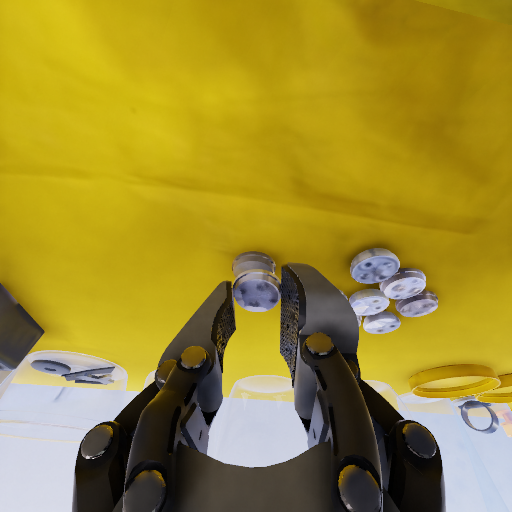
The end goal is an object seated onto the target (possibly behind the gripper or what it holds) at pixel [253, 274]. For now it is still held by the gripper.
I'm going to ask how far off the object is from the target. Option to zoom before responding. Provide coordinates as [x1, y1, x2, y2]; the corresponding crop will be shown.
[200, 250, 310, 360]
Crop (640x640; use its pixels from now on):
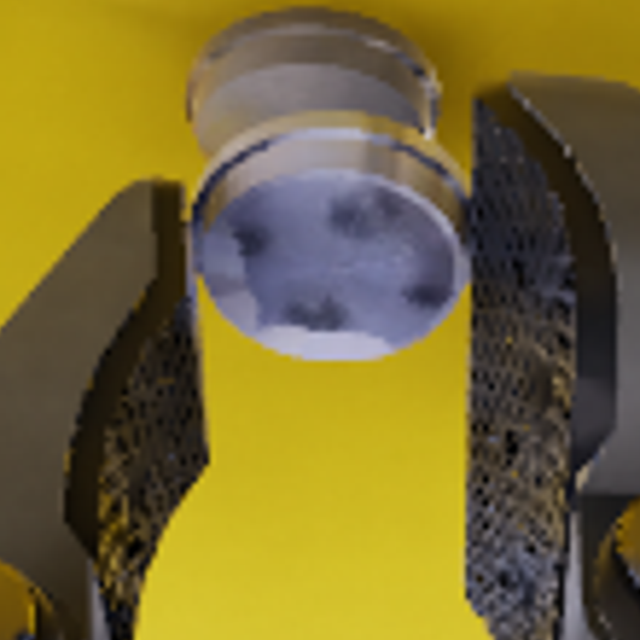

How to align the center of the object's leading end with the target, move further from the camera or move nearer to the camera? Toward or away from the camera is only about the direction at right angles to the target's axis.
Further

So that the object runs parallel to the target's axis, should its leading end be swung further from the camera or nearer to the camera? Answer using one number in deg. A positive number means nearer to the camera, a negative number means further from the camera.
12

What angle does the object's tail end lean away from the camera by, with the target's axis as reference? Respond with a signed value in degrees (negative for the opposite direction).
-12
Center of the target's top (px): [310, 139]
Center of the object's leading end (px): [335, 219]
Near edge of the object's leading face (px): [340, 105]
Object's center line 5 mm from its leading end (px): [333, 258]
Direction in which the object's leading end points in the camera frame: [0.04, -0.58, 0.82]
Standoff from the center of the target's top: 14.2 mm
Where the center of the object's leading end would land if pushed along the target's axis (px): [337, 98]
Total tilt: 12°
